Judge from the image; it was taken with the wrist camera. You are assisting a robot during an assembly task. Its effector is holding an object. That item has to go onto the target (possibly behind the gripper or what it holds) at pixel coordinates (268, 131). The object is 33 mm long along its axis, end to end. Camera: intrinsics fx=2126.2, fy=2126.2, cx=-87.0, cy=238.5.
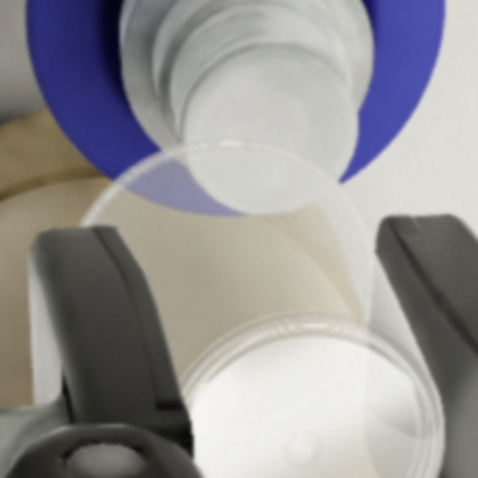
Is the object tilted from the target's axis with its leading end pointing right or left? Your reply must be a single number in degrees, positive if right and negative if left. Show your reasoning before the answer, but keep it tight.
Leading end at [218, 287]
30 mm back along its center line: [293, 432]
If it were straight, that would be at [242, 426]
The difference has a component of 49.0 px right
At about 13.75 px/mm, that's 49.0 / 13.75 = 3.6 mm
Its tail end leans asin(3.6 / 30) = 7° that way, so its leading end points left
Answer: -7
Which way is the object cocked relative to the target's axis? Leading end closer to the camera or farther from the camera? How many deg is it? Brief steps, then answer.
Leading end at [218, 287]
30 mm back along its center line: [293, 432]
If it were straight, that would be at [242, 426]
The difference has a component of 18.2 px farther from the camera
At about 12.54 px/mm, that's 18.2 / 12.54 = 1.5 mm
Its tail end leans asin(1.5 / 30) = 3° that way, so its leading end points closer to the camera
Answer: 3 deg closer
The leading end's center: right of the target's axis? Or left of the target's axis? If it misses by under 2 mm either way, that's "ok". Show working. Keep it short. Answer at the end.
Leading end at [218, 287], target at [268, 131]
Gap along the axis ≈ 27.1 mm
Pushed straight on, it lands at [202, 195]
Its miss has a component of 78.7 px left
Scale that way ≈ 10.3 px/mm
Offset = 78.7 / 10.3 = 7.6 mm
Answer: Left
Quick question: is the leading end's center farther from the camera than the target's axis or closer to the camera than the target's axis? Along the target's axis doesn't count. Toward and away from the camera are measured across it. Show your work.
Leading end at [218, 287], target at [268, 131]
Gap along the axis ≈ 27.1 mm
Pushed straight on, it lands at [202, 195]
Its miss has a component of 47.2 px farther from the camera
Scale that way ≈ 9.74 px/mm
Offset = 47.2 / 9.74 = 4.8 mm
Answer: Farther
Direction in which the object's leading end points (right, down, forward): [-0.05, -0.33, 0.94]
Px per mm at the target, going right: 10.4
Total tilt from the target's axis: 7 deg
